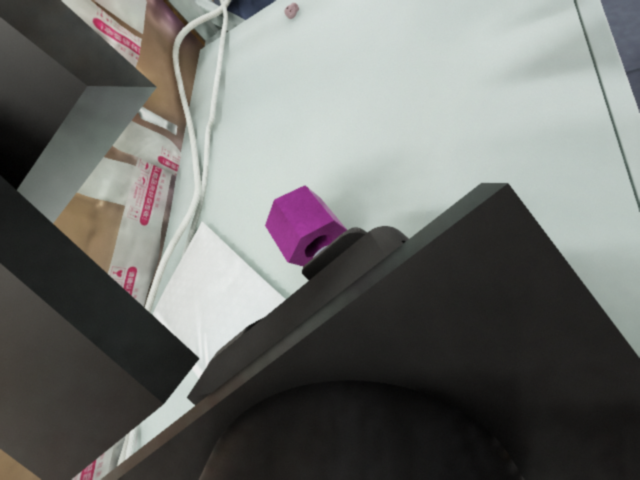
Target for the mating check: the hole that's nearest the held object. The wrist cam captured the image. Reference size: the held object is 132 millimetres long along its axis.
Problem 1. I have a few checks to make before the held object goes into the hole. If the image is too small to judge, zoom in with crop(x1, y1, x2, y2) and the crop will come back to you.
crop(270, 200, 370, 300)
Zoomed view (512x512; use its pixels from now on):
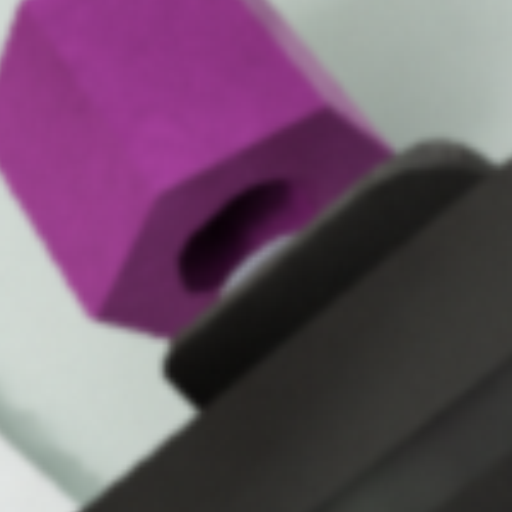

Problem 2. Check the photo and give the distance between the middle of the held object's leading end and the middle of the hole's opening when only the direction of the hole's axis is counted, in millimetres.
4 mm

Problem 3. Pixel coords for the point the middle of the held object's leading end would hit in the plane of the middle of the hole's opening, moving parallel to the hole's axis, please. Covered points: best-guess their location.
(248, 238)

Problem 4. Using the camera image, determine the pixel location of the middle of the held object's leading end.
(264, 260)

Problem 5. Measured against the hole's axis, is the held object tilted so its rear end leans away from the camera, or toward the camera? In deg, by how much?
away, 7°

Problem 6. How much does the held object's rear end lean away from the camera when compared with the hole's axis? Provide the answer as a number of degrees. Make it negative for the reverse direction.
+7

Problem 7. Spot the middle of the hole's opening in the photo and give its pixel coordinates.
(250, 235)

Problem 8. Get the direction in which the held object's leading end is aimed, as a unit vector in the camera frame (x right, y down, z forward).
[-0.55, -0.76, 0.36]
